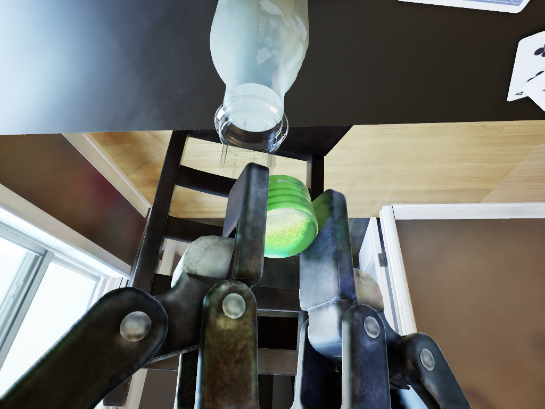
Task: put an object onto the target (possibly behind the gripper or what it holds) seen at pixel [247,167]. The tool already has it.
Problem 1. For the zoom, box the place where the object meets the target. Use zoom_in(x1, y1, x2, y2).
zoom_in(170, 100, 360, 290)
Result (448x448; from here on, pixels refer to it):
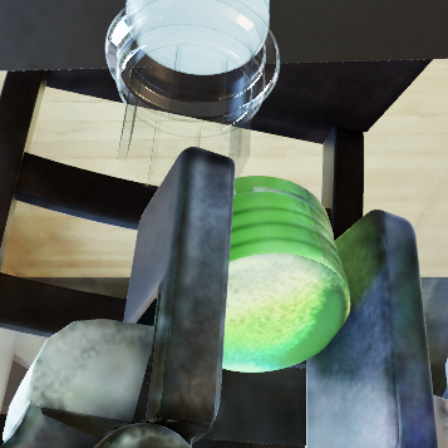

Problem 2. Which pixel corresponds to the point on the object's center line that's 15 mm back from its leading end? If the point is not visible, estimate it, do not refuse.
(262, 307)

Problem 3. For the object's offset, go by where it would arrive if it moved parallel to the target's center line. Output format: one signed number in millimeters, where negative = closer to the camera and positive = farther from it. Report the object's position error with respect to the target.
9

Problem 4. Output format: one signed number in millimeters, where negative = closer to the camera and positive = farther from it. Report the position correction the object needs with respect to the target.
-9

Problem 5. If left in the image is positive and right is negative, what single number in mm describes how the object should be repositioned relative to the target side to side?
+11 mm

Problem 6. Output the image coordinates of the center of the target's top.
(182, 158)

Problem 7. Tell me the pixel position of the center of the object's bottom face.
(250, 238)

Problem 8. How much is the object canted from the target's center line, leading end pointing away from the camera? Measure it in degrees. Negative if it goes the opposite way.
18

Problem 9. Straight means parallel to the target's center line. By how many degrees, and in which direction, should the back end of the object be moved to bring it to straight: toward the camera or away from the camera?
18°, away from the camera

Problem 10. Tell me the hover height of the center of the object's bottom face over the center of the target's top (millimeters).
8 mm

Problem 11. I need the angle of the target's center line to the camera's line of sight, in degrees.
52 deg

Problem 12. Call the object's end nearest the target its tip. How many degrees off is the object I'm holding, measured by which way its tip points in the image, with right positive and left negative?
-7°

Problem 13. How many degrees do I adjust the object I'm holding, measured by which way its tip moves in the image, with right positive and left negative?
7°

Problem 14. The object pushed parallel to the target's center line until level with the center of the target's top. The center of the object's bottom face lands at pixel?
(251, 198)
